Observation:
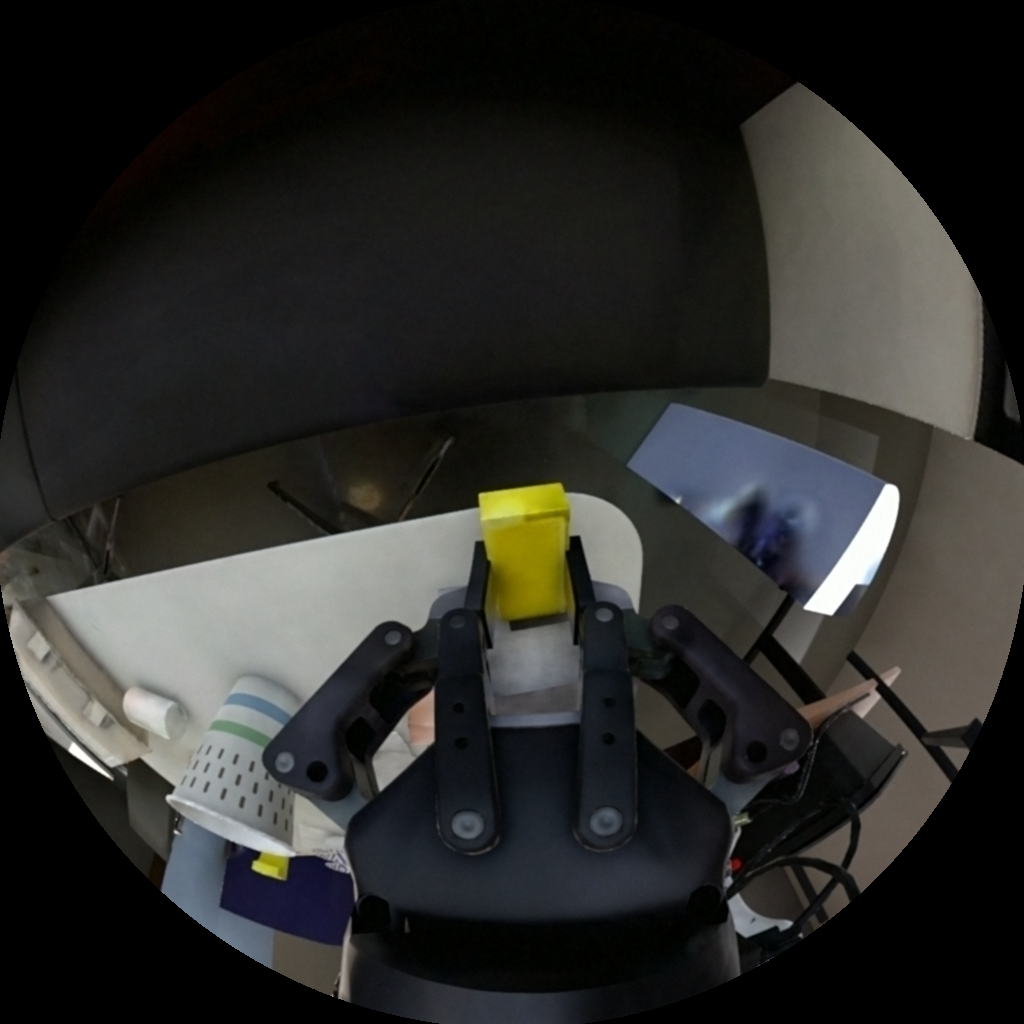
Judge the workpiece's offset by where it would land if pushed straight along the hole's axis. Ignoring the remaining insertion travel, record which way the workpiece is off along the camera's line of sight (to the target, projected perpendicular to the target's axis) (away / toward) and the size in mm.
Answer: Away, 1 mm
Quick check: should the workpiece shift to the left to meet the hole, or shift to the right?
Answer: It should shift to the right.
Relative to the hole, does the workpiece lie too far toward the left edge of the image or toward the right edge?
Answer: It lies too far toward the left edge.
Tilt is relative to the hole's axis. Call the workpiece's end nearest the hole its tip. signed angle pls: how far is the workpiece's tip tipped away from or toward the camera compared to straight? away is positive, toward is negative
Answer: +15°
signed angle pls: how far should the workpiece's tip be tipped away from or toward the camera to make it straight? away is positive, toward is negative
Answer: -15°
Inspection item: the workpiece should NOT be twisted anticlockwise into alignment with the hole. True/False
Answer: False
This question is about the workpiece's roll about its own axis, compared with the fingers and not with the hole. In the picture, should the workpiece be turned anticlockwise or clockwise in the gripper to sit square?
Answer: clockwise
